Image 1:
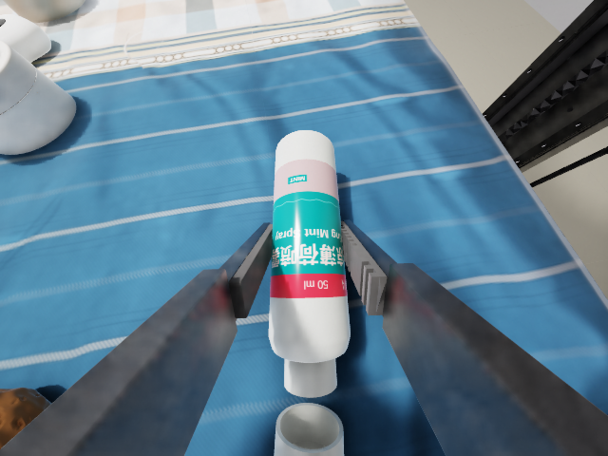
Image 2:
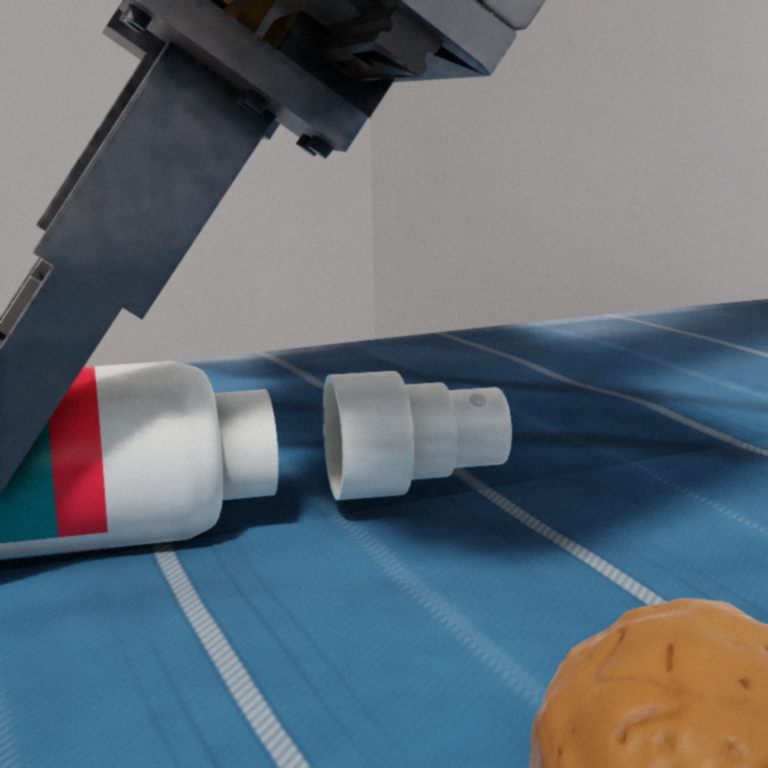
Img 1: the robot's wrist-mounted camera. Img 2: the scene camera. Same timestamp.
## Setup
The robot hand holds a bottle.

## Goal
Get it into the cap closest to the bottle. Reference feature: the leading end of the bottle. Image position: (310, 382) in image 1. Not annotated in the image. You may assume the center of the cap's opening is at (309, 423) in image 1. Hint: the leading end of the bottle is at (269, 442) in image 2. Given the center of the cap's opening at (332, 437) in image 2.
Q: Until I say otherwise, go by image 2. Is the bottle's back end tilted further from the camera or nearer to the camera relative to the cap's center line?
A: nearer
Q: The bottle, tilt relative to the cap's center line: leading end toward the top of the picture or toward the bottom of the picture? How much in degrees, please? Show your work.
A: Leading end at (269, 442)
30 mm back along its center line: (110, 455)
If it were straight, that would be at (110, 453)
The difference has a component of 2.8 px toward the bottom of the picture
At about 5.32 px/mm, that's 2.8 / 5.32 = 0.5 mm
Its back end leans asin(0.5 / 30) = 1° that way, so its leading end points toward the top of the picture
Answer: 1 degree up
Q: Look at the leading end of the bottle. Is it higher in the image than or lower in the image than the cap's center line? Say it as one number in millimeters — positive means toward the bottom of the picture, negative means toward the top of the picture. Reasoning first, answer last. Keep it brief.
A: Leading end at (269, 442), cap at (332, 437)
Gap along the axis ≈ 12.4 mm
Pushed straight in, it lands at (332, 437)
Its miss has a component of 0.4 px toward the bottom of the picture
Scale that way ≈ 5.12 px/mm
Offset = 0.4 / 5.12 = 0.1 mm
Answer: 0.1
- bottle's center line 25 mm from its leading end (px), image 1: (308, 312)
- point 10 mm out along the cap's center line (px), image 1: (310, 390)
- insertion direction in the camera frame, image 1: [-0.04, 0.95, -0.31]
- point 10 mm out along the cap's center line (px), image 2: (281, 440)
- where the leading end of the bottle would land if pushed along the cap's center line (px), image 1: (309, 423)
